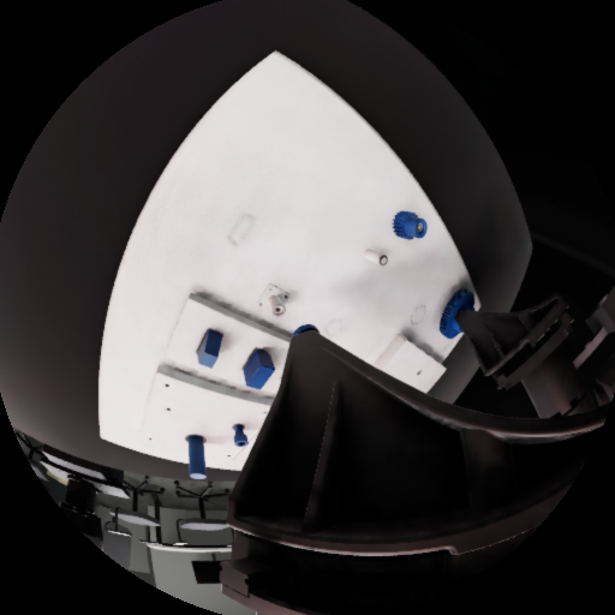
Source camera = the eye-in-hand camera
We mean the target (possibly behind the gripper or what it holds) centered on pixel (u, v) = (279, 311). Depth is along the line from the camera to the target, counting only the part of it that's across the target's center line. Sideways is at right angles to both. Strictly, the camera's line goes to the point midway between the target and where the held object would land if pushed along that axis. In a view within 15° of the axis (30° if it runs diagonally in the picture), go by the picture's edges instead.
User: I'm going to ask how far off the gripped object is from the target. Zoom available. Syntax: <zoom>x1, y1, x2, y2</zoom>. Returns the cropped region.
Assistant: <zoom>240, 250, 370, 380</zoom>
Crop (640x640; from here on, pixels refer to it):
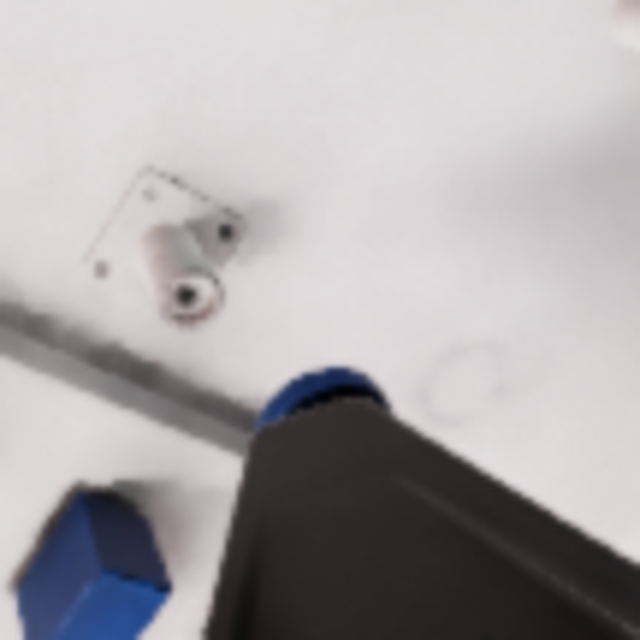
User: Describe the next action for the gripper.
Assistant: Swing the gripped object's tail end 4° to the near side, pivoting on its leading end. Move the gripped object 5 mm left and 3 mm to the near side. Then slide it straight on.
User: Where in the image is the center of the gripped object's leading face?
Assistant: [318, 422]
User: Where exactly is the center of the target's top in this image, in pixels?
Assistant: [192, 302]
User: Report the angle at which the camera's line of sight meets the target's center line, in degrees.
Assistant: 31
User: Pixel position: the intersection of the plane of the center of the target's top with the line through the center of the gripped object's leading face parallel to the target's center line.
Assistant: [240, 297]
